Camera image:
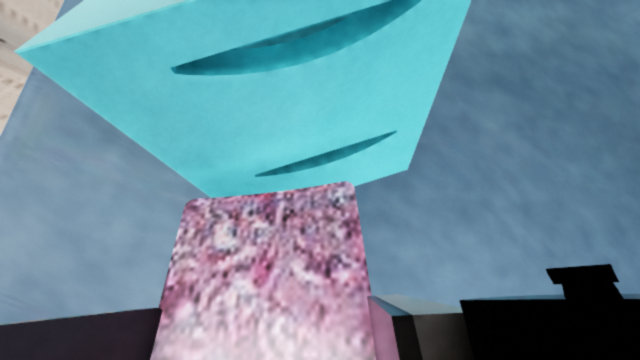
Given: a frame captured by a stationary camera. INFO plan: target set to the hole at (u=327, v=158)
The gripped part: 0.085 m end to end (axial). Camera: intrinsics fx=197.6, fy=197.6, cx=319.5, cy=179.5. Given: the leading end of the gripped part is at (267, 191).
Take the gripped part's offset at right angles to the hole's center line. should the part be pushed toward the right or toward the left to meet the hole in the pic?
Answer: toward the right
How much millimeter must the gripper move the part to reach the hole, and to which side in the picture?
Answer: 23.8 mm to the right
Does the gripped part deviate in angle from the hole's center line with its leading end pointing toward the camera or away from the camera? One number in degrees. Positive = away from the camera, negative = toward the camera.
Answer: -6.2
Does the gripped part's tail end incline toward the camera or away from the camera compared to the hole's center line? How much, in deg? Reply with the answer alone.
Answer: 6.2 degrees away
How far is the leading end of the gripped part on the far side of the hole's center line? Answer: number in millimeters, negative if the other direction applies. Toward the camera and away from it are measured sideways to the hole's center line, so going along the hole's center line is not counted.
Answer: -8.8
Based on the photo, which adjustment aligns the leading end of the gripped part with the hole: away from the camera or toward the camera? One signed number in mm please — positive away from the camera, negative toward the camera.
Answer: 8.8
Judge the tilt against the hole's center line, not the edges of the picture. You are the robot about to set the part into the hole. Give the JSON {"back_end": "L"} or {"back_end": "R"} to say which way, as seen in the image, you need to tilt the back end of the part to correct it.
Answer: {"back_end": "R"}
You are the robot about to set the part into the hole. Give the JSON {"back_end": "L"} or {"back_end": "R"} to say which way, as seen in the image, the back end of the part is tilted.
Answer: {"back_end": "L"}
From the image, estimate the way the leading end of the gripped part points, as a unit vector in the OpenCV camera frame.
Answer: [-0.06, -0.88, 0.47]
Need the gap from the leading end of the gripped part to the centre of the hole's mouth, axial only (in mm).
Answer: 14.3
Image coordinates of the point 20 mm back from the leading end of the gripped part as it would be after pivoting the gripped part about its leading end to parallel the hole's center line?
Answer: (276, 252)
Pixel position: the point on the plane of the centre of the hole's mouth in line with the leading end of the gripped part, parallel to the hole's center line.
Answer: (263, 158)
